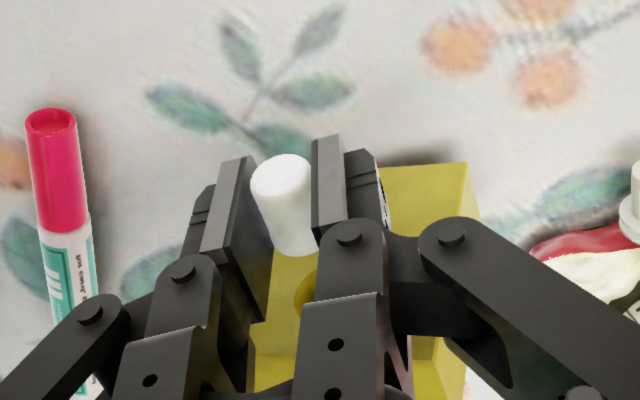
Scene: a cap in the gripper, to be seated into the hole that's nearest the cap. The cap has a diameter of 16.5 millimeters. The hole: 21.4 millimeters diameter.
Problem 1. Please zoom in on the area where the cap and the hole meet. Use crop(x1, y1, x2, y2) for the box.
crop(200, 110, 460, 370)
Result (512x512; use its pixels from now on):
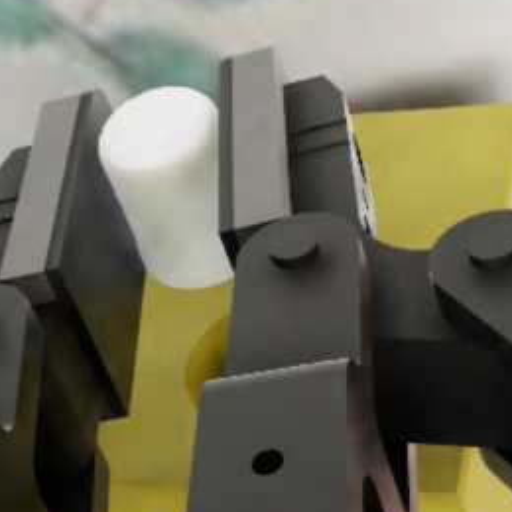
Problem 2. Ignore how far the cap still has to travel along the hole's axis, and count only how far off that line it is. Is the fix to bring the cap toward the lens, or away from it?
Toward the lens, 3.6 mm.
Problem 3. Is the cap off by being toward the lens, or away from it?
Away from the lens, 3.6 mm.
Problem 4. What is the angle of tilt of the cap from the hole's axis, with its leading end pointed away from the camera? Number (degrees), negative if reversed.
3.5
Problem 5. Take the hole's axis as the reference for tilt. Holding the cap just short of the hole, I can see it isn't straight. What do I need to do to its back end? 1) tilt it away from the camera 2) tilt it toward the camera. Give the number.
1
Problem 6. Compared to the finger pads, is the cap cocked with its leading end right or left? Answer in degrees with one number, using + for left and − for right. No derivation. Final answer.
-0.3
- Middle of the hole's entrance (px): (261,360)
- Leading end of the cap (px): (206,237)
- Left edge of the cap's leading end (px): (145,265)
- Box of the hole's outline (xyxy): [184, 298, 339, 427]
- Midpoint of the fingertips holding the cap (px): (182,165)
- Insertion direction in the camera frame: [0.31, 0.71, 0.63]
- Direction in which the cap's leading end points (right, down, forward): [0.28, 0.68, 0.67]
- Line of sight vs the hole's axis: 43.7°
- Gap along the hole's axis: 20.2 mm
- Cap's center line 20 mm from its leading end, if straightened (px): (150,118)
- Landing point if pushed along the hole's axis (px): (254,341)
